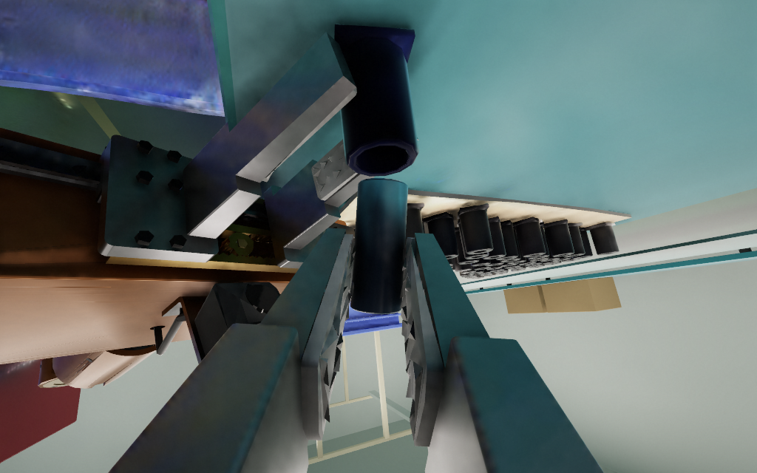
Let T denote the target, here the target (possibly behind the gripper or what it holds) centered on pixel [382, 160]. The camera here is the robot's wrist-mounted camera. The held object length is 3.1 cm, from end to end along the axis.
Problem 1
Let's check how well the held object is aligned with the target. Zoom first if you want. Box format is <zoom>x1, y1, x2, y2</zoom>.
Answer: <zoom>230, 90, 520, 380</zoom>
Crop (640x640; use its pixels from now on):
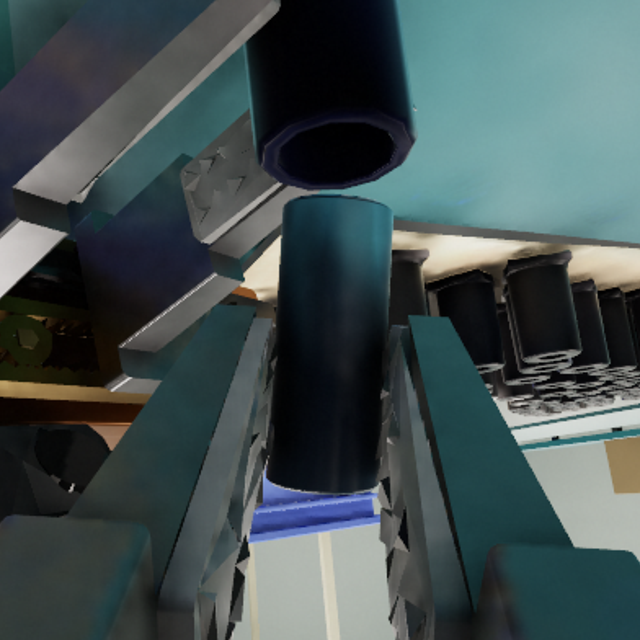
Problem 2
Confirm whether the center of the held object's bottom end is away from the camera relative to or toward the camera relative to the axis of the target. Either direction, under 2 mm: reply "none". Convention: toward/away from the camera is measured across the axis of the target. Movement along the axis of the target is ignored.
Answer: none
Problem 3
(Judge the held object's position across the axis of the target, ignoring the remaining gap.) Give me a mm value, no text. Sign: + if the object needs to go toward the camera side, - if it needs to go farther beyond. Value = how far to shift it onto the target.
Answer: -1.1
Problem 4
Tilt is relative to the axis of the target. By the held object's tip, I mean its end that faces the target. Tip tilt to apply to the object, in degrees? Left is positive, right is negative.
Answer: +9.7°
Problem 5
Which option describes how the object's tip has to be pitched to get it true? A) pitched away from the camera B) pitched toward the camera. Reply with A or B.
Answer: A
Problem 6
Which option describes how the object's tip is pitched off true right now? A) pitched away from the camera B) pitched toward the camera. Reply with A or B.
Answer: B
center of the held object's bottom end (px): [338, 207]
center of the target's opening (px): [336, 156]
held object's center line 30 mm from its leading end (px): [322, 474]
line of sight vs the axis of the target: 61.4°
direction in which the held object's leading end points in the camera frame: [0.06, -1.00, 0.06]
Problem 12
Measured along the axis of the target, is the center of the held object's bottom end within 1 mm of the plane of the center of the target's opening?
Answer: no
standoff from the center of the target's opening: 7.0 mm
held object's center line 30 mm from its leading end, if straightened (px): [369, 477]
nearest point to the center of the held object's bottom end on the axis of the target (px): [343, 210]
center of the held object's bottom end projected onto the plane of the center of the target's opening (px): [332, 152]
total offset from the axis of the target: 1.2 mm
